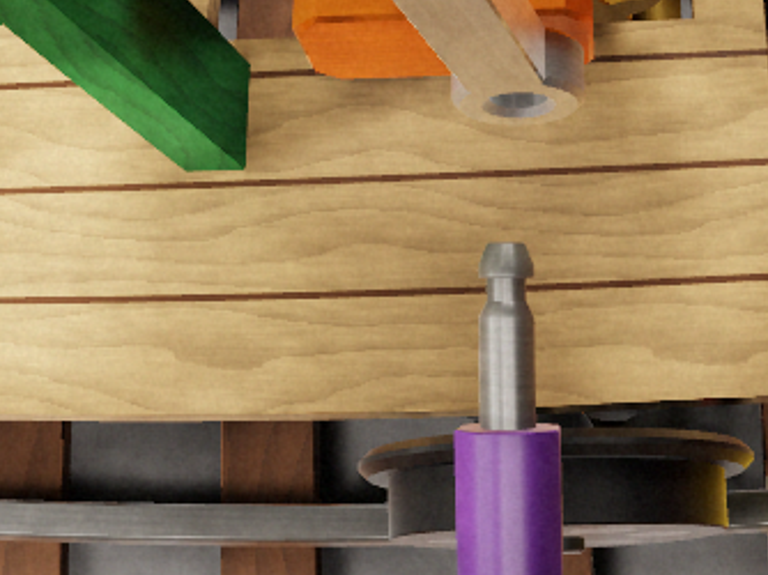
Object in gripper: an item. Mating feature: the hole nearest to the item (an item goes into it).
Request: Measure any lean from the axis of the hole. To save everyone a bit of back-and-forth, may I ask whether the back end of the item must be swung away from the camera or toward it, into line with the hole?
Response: Toward
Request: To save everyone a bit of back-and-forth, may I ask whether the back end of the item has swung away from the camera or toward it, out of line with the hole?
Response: Away
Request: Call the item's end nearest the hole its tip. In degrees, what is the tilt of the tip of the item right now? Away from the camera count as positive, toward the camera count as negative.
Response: -13°
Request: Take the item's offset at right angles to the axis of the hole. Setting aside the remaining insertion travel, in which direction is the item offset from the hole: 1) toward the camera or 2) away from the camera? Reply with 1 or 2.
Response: 1
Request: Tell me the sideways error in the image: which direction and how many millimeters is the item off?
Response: Left, 2 mm
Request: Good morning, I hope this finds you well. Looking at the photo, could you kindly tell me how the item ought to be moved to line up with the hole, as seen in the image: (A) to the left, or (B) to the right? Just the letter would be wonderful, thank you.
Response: B
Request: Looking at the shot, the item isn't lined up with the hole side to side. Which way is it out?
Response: Left
